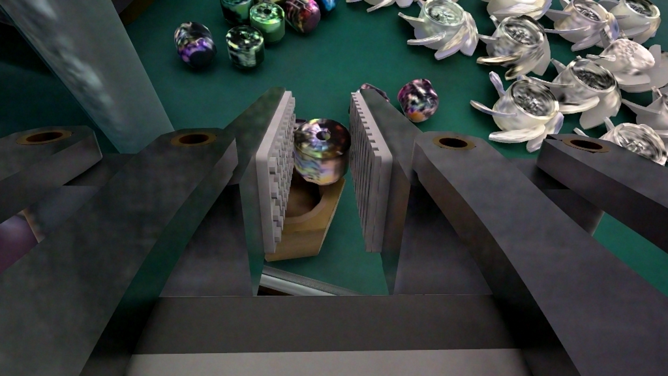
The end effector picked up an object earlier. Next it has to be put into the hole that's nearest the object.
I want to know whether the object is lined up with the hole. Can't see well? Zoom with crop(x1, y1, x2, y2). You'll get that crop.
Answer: crop(200, 60, 410, 270)
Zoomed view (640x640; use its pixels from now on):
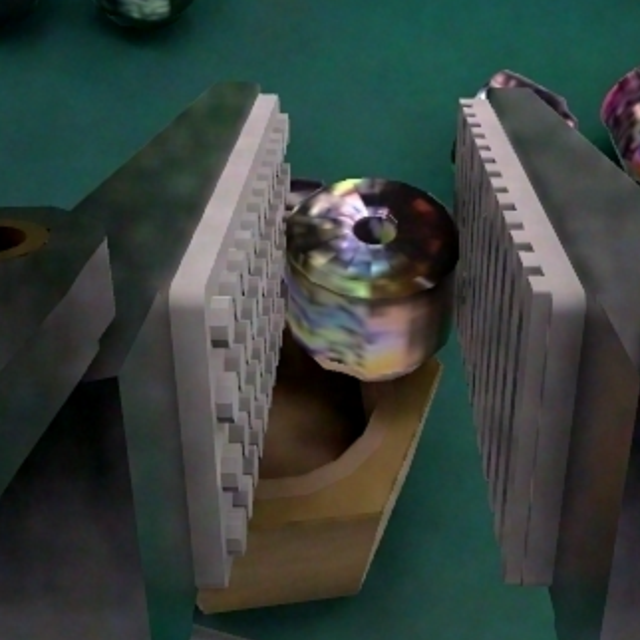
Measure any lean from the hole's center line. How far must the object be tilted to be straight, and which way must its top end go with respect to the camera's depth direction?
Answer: 12 degrees, top end toward the camera
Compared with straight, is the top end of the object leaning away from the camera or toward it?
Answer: Away
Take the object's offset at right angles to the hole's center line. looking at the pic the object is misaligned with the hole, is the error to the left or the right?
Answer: to the right
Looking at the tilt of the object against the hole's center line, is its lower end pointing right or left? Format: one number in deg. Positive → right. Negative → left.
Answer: +4
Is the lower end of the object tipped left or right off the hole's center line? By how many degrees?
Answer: Right, 4°
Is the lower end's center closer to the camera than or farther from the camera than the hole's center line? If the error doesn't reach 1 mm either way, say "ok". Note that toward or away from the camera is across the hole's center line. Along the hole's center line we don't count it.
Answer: Farther
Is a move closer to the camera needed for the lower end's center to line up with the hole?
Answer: Yes
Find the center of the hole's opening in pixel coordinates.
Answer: [270, 378]
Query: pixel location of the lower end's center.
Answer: [369, 340]
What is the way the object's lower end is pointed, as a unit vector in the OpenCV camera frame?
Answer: [-0.06, 0.65, 0.76]
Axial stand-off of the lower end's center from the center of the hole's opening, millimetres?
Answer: 2.8 mm
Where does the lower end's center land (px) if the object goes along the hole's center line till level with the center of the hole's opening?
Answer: [366, 352]
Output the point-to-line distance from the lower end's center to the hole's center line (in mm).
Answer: 11.9 mm
